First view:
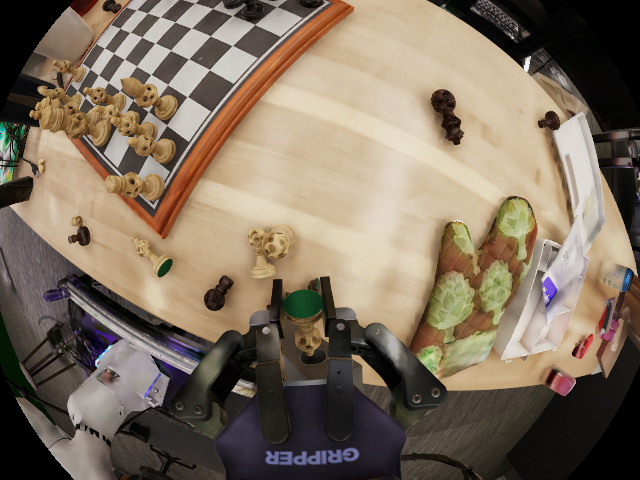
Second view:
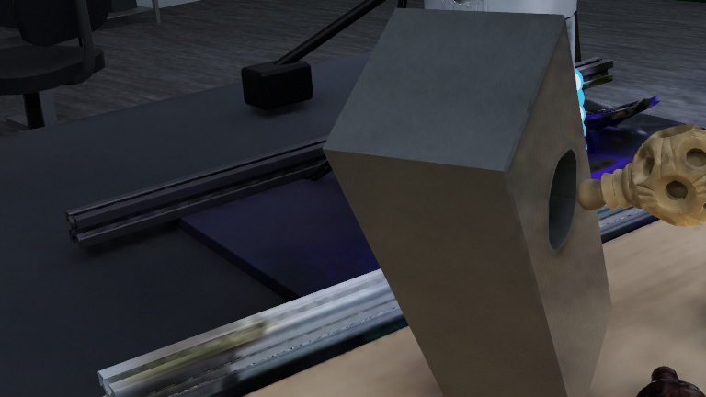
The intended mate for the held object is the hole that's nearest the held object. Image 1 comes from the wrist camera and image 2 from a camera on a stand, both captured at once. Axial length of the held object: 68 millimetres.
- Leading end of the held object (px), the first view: (309, 354)
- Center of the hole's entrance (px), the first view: (313, 356)
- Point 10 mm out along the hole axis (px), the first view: (311, 347)
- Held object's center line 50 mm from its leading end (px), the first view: (304, 319)
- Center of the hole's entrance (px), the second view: (563, 199)
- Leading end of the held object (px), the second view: (578, 197)
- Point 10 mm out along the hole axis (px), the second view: (605, 205)
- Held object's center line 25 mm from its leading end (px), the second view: (683, 175)
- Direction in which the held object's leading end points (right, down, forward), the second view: [-0.78, 0.20, 0.59]
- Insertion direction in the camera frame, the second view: [-0.88, -0.13, 0.46]
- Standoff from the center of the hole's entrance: 2.8 mm
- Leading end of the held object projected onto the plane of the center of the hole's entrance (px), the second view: (566, 196)
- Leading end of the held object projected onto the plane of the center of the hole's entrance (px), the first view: (310, 356)

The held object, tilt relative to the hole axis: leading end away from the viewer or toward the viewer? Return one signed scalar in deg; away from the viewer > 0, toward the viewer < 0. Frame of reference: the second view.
+10.4

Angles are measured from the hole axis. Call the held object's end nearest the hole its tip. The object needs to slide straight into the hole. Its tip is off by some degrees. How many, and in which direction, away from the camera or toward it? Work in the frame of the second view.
10.4 degrees, away from the camera.

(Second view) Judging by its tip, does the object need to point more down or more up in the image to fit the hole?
up

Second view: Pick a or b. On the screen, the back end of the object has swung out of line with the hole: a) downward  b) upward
b

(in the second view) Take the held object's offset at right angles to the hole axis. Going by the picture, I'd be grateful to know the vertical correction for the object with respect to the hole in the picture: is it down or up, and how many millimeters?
Down, 0.8 mm

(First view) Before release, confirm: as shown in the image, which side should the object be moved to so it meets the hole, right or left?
Right

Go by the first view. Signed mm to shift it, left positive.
-2.6 mm

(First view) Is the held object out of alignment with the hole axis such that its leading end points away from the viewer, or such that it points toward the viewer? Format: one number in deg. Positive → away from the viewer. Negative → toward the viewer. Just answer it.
+21.2
